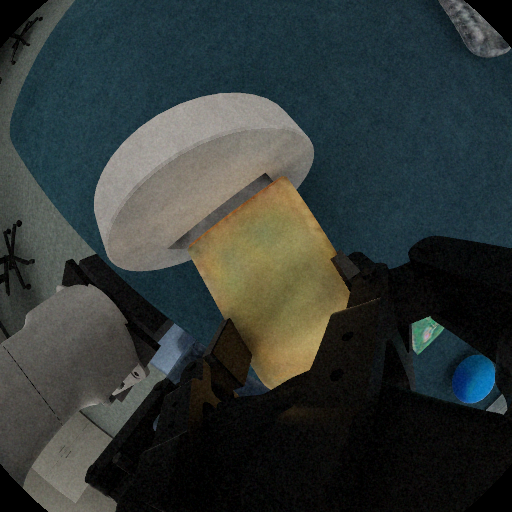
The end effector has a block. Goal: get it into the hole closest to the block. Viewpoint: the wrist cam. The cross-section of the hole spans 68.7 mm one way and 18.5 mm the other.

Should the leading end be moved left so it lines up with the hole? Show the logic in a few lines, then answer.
Leading end at (236, 212), hole at (218, 215)
Gap along the axis ≈ 2.2 mm
Pushed straight in, it lands at (234, 208)
Its miss has a component of 16.7 px right
Scale that way ≈ 1.82 px/mm
Offset = 16.7 / 1.82 = 9.2 mm
So: Yes
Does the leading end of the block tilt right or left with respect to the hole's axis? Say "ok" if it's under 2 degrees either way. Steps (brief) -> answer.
Leading end at (236, 212)
50 mm back along its center line: (284, 290)
If it were straight, that would be at (283, 291)
The difference has a component of 1.4 px right
At about 1.91 px/mm, that's 1.4 / 1.91 = 0.7 mm
Its back end leans asin(0.7 / 50) = 1° that way, so its leading end points left
So: ok
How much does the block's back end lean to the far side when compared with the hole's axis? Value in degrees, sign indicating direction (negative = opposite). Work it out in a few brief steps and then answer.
If it were straight, the block would be seen about 70° from end-on
It's seen about 71° from end-on
Its back end leans 71 - 70 = 1° to the far side, so its leading end points to the near side
So: +1
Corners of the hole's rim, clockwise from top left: (166, 249), (265, 172), (274, 182), (185, 249)
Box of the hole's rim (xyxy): [166, 172, 274, 249]
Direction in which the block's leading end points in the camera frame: [-0.52, -0.85, 0.12]
